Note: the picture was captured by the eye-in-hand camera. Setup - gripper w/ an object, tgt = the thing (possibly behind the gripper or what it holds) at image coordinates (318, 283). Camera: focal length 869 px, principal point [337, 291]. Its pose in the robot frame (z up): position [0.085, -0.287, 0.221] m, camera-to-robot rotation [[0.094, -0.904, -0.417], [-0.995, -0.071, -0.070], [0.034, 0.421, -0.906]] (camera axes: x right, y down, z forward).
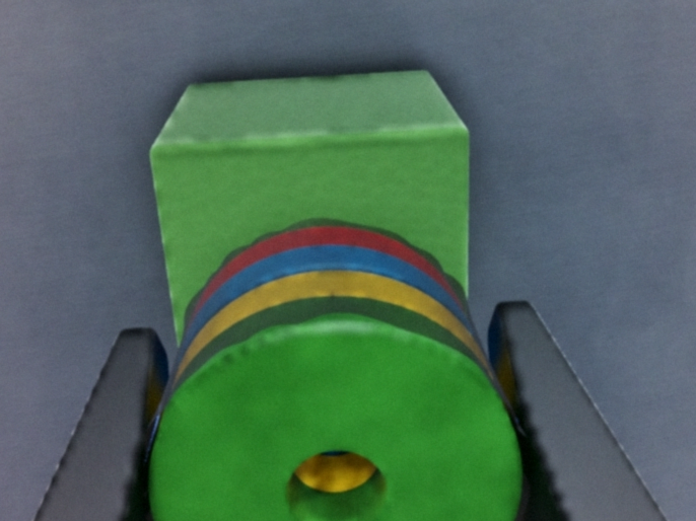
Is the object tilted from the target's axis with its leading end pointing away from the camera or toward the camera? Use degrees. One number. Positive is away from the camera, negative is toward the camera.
2
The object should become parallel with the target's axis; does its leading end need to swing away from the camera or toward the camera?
Toward
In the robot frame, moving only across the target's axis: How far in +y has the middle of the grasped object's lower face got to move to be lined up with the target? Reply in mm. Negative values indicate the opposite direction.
-0.1
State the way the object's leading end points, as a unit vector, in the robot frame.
[-0.03, 0.00, -1.00]
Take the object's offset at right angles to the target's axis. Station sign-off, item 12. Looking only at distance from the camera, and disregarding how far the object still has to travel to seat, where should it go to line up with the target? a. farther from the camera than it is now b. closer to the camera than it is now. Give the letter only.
a
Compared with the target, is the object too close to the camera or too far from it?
Too close
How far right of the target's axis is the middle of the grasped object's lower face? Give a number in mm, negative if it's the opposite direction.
1.2
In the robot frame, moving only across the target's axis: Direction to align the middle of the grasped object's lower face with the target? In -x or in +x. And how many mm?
-x, 10.3 mm
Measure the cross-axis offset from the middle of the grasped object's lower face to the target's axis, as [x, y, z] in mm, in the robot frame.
[-10.3, -0.1, 0.0]
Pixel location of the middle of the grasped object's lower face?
[327, 359]
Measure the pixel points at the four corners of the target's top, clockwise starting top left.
[143, 152], [468, 127], [469, 398], [187, 419]
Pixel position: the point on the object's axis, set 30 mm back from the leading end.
[334, 479]
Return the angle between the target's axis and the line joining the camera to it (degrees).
24°
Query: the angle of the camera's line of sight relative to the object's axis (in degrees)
28°
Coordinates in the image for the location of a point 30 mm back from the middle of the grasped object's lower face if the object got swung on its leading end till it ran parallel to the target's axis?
[333, 486]
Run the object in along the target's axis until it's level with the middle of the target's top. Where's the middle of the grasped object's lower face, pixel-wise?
[322, 236]
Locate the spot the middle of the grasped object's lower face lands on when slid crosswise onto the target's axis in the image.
[322, 418]
